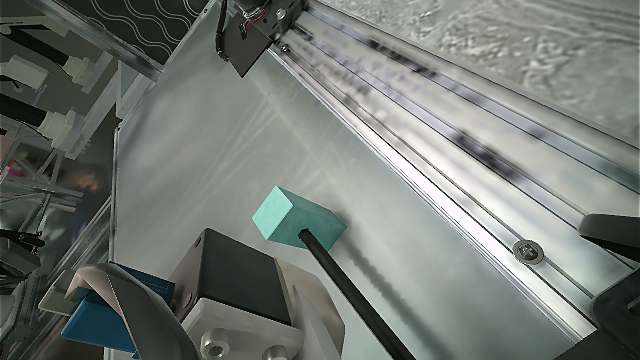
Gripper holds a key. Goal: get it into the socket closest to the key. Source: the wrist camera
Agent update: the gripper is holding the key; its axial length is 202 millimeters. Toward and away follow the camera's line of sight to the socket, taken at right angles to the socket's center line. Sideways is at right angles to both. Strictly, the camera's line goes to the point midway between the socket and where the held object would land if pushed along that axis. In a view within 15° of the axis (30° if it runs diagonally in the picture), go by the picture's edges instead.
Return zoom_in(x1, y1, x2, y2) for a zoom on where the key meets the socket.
zoom_in(270, 200, 370, 300)
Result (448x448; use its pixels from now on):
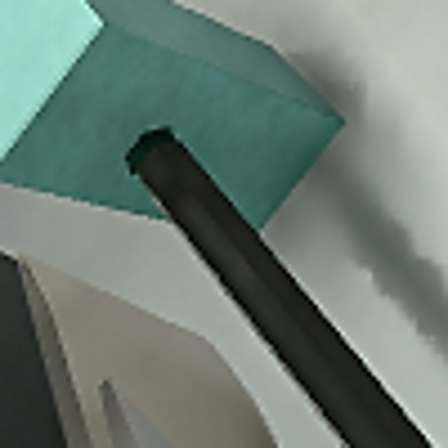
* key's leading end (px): x=161, y=163
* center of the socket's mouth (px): x=151, y=150
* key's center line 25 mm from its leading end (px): x=257, y=283
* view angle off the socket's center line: 55°
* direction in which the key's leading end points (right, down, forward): [-0.55, -0.50, 0.67]
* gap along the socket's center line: 4.8 mm
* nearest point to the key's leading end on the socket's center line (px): x=168, y=171
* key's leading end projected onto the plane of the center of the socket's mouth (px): x=144, y=142

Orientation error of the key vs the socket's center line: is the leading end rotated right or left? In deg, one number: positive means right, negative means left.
0

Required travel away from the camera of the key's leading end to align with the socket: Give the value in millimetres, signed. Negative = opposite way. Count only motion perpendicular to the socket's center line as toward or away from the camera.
2.7
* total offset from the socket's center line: 2.7 mm
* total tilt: 1°
